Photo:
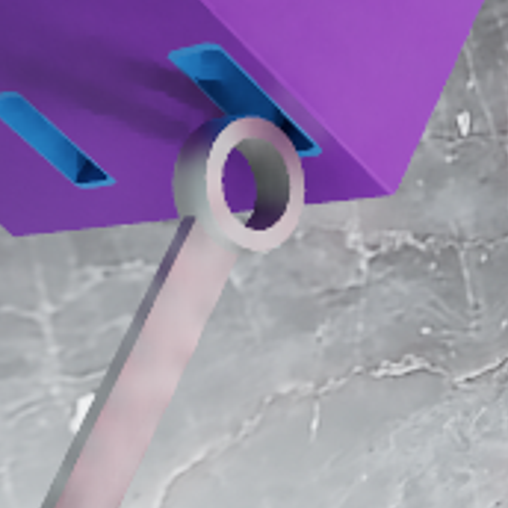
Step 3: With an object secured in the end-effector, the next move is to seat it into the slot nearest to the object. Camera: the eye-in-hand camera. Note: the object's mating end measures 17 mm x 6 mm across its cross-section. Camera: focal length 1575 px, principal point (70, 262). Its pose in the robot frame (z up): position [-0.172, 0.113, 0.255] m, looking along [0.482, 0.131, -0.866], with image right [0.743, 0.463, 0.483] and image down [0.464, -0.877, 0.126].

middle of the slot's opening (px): (245, 103)
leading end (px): (266, 130)
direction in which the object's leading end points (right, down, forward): [0.43, -0.83, 0.37]
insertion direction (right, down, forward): [0.44, -0.82, 0.37]
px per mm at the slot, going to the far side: 4.1
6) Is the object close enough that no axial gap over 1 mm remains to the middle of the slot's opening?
yes
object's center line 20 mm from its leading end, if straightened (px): (199, 263)
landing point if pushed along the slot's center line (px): (268, 125)
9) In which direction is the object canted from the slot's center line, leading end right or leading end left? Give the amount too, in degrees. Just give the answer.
1° left
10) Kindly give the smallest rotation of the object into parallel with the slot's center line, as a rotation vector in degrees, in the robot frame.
[0, 0, -1]
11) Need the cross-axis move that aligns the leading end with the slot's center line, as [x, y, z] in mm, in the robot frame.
[-4.3, 0.5, -0.2]
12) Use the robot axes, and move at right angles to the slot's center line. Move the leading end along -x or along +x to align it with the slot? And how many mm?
4.3 mm -x
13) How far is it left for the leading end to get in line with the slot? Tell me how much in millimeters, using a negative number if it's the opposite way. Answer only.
3.7
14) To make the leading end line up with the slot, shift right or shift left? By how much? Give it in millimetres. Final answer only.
3.7 mm left
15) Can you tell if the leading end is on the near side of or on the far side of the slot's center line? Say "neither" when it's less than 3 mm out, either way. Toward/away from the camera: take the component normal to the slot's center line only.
neither
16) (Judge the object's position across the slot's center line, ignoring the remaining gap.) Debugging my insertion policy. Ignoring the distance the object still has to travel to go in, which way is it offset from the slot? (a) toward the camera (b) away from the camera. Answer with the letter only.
b
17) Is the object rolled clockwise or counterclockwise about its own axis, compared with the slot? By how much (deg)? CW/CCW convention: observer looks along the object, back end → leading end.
0°
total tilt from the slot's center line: 1°
